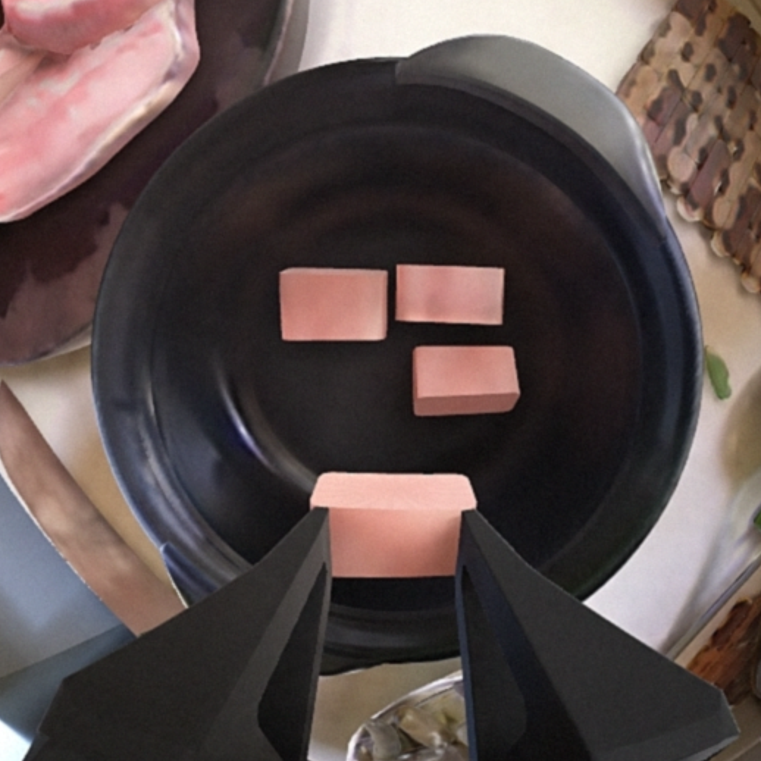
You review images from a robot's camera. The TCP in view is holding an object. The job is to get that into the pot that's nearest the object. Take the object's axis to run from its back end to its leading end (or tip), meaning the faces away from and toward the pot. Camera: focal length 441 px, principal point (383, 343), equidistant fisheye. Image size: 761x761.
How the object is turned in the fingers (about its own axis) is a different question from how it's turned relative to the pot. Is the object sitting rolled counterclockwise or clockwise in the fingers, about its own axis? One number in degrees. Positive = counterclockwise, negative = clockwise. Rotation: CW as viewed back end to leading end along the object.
1.2

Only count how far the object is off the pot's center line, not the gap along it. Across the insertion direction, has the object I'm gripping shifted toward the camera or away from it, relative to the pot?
It has shifted away from the camera.

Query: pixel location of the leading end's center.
(393, 506)

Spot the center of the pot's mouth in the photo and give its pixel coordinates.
(384, 411)

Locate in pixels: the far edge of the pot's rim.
(372, 646)

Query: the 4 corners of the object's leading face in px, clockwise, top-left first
(323, 472), (464, 472), (460, 536), (327, 536)

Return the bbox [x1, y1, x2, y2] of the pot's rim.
[101, 73, 679, 646]

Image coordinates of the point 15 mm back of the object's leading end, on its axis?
(393, 536)

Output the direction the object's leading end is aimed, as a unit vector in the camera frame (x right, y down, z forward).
[0.03, -0.14, 0.99]

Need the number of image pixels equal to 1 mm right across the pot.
3.9

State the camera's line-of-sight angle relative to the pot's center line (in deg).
18.1°

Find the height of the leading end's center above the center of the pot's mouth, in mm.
0.9 mm

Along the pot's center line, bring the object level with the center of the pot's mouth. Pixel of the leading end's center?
(393, 505)
